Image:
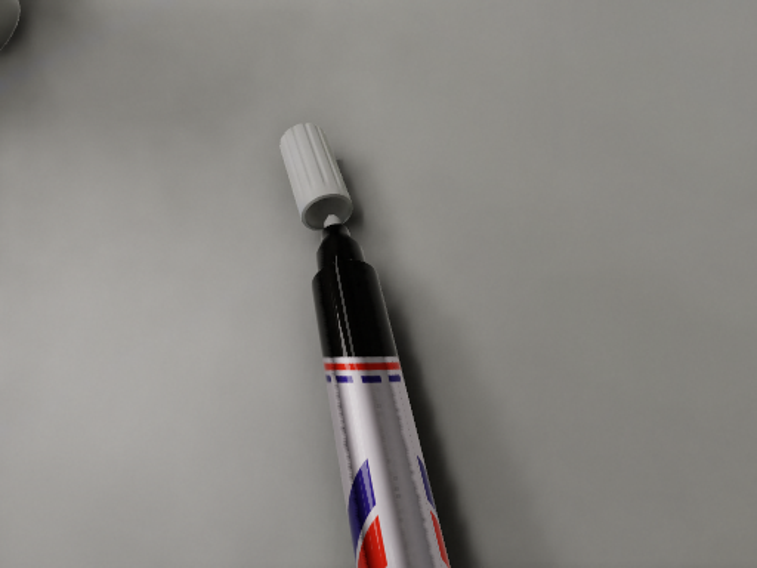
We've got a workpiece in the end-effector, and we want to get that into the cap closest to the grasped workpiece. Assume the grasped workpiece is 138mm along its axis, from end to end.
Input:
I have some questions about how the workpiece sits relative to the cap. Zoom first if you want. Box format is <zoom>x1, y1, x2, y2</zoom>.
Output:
<zoom>260, 130, 450, 320</zoom>
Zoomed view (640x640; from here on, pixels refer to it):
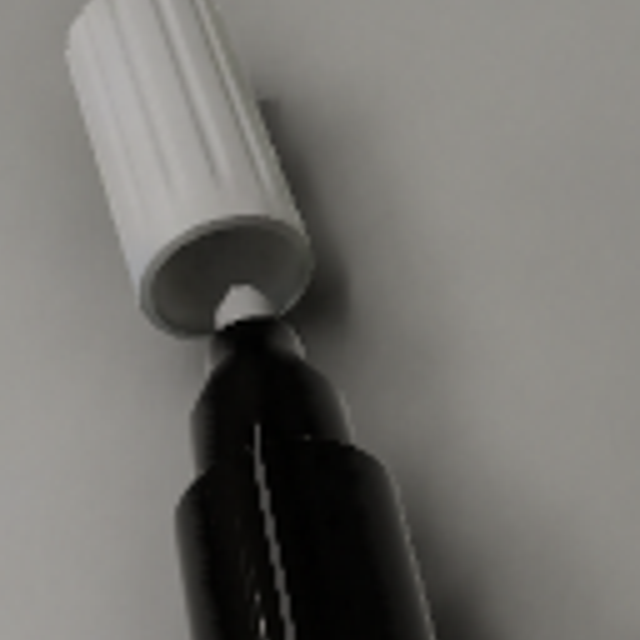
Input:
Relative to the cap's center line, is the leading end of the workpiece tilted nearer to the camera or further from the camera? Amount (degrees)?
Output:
Further, 5 deg
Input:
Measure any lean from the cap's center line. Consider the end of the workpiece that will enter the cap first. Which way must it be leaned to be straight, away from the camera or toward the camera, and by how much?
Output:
Toward the camera, 5°
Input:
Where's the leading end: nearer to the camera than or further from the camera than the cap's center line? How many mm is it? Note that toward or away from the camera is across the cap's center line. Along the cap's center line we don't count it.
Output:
Nearer, 2.6 mm
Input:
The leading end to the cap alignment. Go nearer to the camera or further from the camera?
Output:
Further
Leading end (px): (240, 289)
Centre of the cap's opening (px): (227, 282)
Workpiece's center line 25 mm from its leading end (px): (295, 556)
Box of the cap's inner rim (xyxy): [150, 225, 302, 336]
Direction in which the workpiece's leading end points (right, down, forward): [-0.19, -0.76, 0.62]
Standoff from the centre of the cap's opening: 3.4 mm
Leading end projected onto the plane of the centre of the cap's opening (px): (229, 256)
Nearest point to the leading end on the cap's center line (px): (238, 315)
